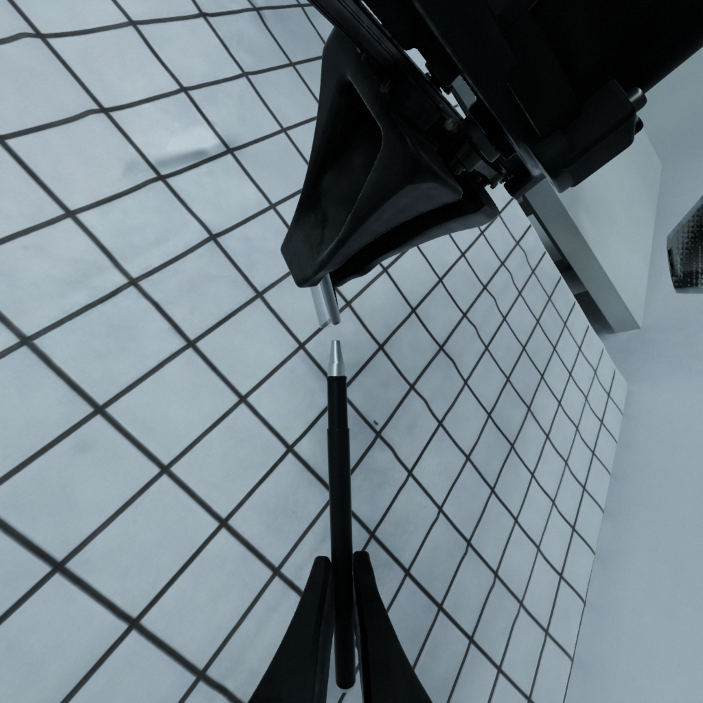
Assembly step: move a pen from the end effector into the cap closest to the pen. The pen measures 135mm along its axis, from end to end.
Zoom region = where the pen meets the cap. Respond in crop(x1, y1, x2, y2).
crop(270, 300, 390, 420)
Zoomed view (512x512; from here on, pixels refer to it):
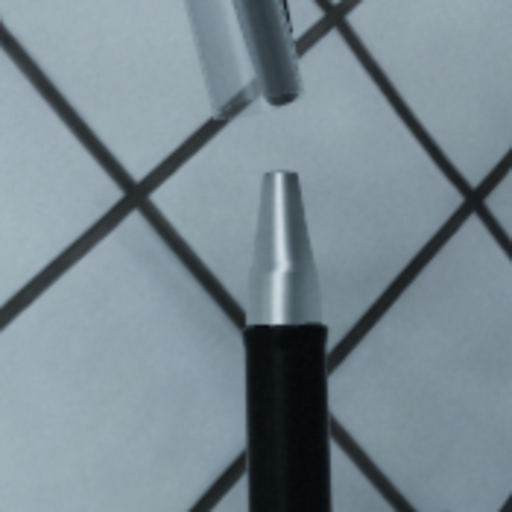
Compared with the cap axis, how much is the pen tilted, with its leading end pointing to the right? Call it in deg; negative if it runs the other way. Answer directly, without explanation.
+13
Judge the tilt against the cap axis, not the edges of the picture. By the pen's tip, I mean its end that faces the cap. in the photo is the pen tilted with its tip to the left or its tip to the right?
right
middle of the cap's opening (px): [259, 106]
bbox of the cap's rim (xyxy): [216, 92, 302, 118]
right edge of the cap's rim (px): [303, 94]
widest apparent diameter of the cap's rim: 88 px
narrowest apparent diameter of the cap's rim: 14 px
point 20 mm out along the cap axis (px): [309, 296]
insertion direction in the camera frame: [-0.25, -0.97, 0.06]
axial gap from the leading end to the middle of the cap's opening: 7.3 mm
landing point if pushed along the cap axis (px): [261, 101]
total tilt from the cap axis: 13 degrees
